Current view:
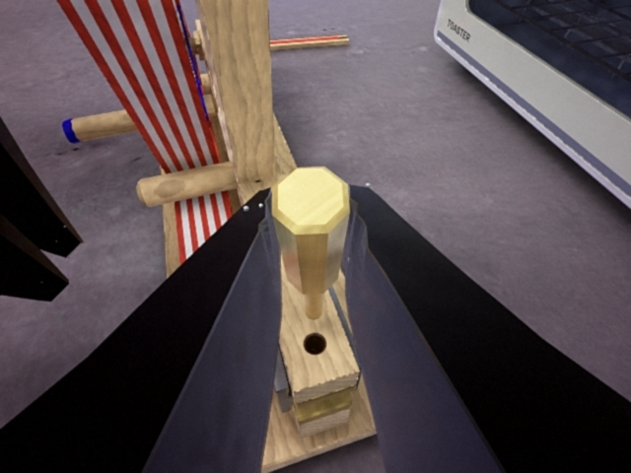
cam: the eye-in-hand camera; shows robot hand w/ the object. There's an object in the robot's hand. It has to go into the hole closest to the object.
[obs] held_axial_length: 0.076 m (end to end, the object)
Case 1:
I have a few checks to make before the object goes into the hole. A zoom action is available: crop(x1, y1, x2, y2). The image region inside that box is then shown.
crop(220, 210, 370, 360)
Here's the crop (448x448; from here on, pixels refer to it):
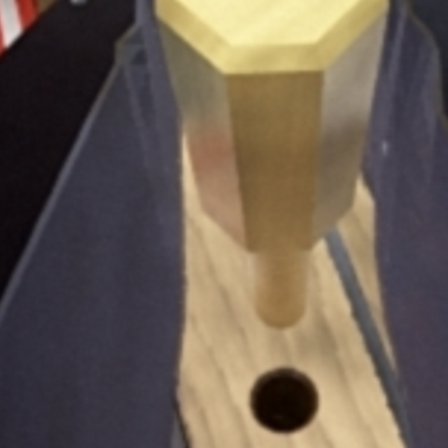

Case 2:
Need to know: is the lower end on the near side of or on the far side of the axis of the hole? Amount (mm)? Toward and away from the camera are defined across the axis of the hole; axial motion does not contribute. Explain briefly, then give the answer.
Lower end at (280, 304), hole at (284, 399)
Gap along the axis ≈ 5.9 mm
Pushed straight in, it lands at (280, 329)
Its miss has a component of 70.3 px to the far side
Scale that way ≈ 8.2 px/mm
Offset = 70.3 / 8.2 = 8.6 mm
Final answer: far side, 8.6 mm

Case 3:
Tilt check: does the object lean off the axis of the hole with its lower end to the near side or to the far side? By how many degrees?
far side, 16°
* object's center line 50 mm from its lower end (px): (275, 145)
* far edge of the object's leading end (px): (279, 278)
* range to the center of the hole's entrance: 12.8 cm
